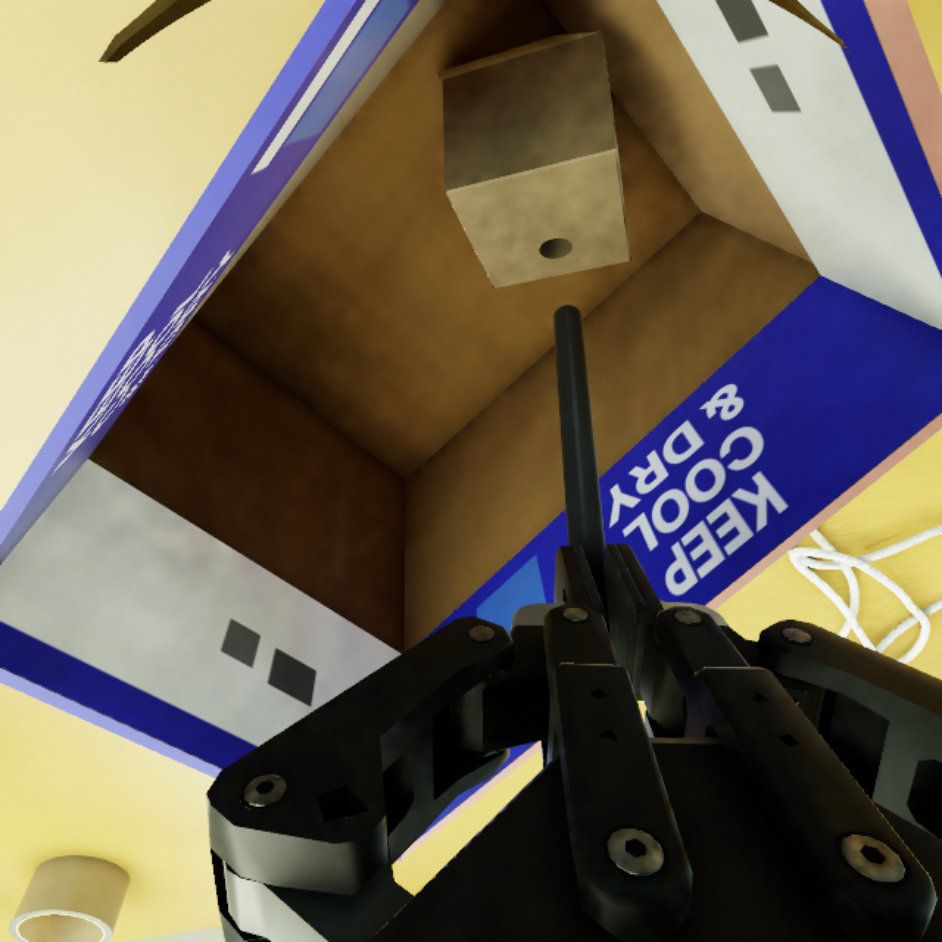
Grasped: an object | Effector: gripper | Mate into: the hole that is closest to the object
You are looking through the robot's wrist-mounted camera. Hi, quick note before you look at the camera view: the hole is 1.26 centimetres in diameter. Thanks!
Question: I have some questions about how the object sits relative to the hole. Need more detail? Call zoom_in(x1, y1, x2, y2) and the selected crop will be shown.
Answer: zoom_in(380, 140, 710, 470)
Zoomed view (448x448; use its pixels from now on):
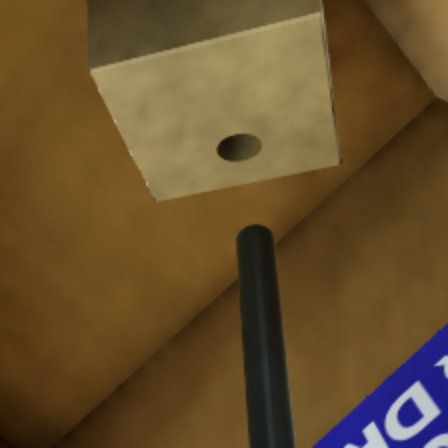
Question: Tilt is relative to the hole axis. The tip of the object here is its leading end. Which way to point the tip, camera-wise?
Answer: Toward the camera.
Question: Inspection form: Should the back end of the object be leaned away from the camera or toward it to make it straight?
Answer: The back end should be leaned 16° away from the camera.
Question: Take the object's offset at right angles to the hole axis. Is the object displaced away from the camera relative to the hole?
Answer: No
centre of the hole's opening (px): (239, 148)
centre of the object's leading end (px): (254, 233)
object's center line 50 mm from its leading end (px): (267, 389)
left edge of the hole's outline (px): (216, 151)
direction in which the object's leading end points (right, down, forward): [0.02, -0.84, 0.54]
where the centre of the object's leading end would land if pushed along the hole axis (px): (245, 124)
